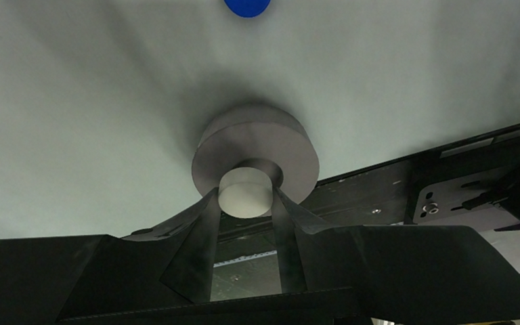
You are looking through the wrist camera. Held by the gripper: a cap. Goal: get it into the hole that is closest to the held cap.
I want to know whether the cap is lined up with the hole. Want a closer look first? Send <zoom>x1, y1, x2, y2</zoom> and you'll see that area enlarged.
<zoom>190, 110, 310, 230</zoom>
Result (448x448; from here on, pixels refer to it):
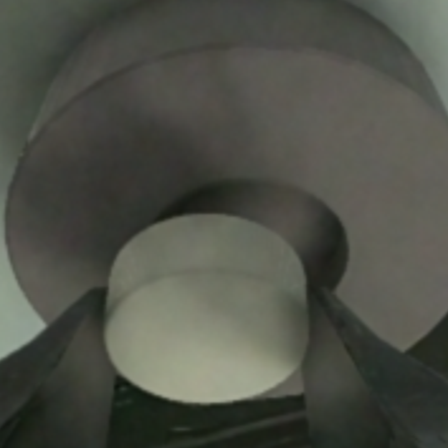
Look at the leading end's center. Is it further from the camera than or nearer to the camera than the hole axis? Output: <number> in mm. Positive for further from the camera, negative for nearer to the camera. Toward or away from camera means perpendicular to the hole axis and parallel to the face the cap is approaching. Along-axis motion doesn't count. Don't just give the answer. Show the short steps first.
Leading end at [208, 287], hole at [246, 259]
Gap along the axis ≈ 7.1 mm
Pushed straight in, it lands at [209, 265]
Its miss has a component of 5.8 px further from the camera
Scale that way ≈ 3.17 px/mm
Offset = 5.8 / 3.17 = 1.8 mm
So: 1.8
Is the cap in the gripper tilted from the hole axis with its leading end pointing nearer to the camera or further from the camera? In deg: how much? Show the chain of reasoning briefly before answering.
Leading end at [208, 287]
10 mm back along its center line: [207, 322]
If it were straight, that would be at [207, 322]
The difference has a component of 0.0 px further from the camera
At about 3.21 px/mm, that's 0.0 / 3.21 = 0.0 mm
Its tail end leans asin(0.0 / 10) = 0° that way
So: 0 degrees
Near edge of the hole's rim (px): [248, 177]
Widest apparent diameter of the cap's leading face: 195 px
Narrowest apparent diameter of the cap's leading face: 137 px
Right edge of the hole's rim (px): [348, 259]
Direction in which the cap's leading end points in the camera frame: [-0.04, -0.61, 0.79]
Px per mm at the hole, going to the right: 4.4
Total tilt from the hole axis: 0 degrees
